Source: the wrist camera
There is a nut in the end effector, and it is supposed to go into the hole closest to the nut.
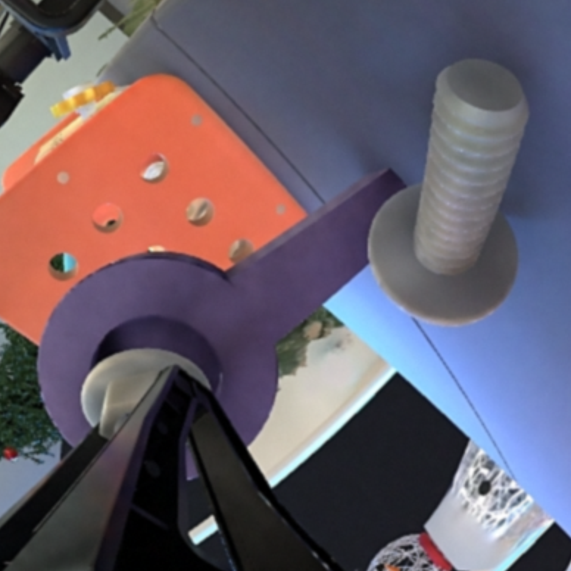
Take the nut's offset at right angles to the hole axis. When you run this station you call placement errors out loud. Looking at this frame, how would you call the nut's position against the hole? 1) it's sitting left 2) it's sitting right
1
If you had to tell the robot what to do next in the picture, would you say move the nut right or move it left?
I'd say move it right.
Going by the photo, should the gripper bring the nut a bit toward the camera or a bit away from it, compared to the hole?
A bit toward the camera, 2.2 mm.
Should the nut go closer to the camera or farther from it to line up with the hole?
Closer
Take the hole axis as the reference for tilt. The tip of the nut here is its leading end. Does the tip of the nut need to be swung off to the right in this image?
Yes.
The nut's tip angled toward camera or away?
toward
